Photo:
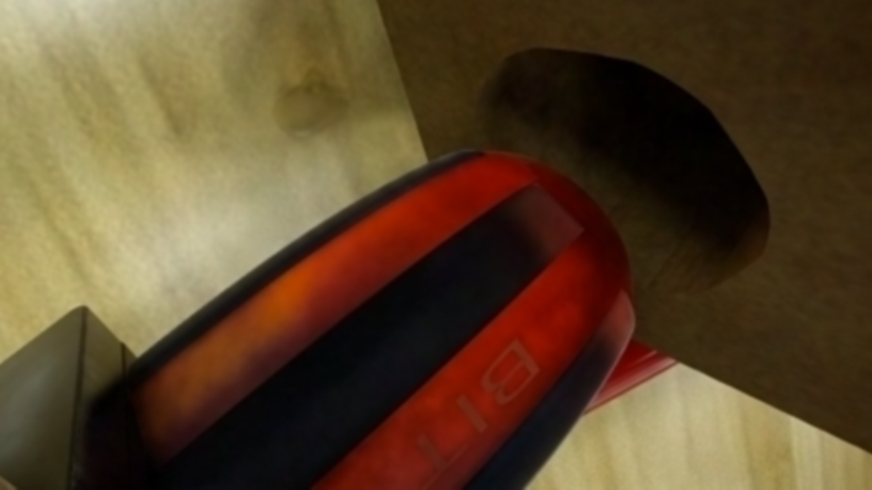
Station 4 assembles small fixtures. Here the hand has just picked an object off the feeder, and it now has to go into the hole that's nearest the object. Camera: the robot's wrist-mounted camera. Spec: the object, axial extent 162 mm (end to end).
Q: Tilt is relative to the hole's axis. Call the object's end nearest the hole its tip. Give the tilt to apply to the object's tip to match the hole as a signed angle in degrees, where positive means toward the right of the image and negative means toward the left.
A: -7°
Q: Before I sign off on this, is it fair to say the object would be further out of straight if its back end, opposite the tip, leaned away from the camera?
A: Yes
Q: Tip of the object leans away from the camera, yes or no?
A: No
